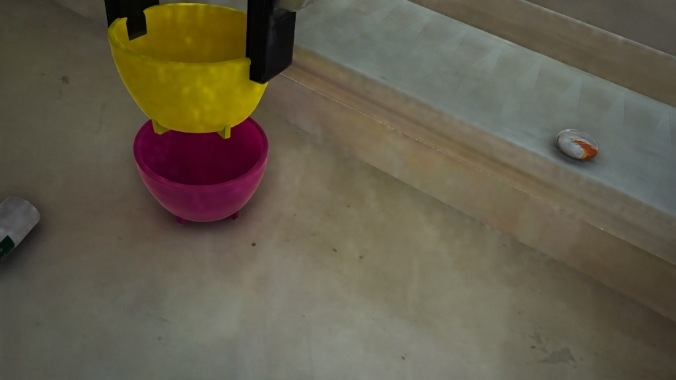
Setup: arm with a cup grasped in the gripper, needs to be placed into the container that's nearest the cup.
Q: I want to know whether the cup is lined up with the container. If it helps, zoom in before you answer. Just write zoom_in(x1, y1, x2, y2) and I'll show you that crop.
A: zoom_in(80, 30, 380, 330)
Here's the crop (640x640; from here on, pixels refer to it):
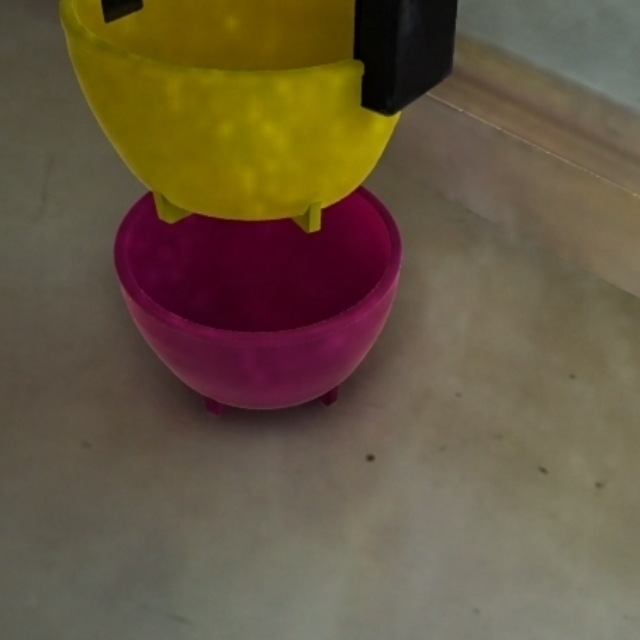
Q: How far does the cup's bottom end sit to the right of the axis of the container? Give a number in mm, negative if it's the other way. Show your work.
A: Lower end at [256, 177], container at [261, 240]
Gap along the axis ≈ 23.2 mm
Pushed straight in, it lands at [261, 267]
Its miss has a component of 1.7 px left
Scale that way ≈ 4.95 px/mm
Offset = 1.7 / 4.95 = 0.3 mm
So: -0.3
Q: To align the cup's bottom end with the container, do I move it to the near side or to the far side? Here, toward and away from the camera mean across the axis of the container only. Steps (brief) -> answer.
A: Lower end at [256, 177], container at [261, 240]
Gap along the axis ≈ 23.2 mm
Pushed straight in, it lands at [261, 267]
Its miss has a component of 27.5 px to the near side
Scale that way ≈ 3.18 px/mm
Offset = 27.5 / 3.18 = 8.6 mm
So: far side
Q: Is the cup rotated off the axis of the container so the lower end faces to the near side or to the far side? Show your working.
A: Lower end at [256, 177]
30 mm back along its center line: [247, 26]
If it were straight, that would be at [247, 36]
The difference has a component of 11.8 px to the far side
At about 3.06 px/mm, that's 11.8 / 3.06 = 3.9 mm
Its back end leans asin(3.9 / 30) = 7° that way, so its lower end points to the near side
So: near side
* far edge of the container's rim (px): [257, 162]
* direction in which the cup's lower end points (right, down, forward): [-0.12, 0.78, 0.61]
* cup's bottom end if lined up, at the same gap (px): [256, 150]
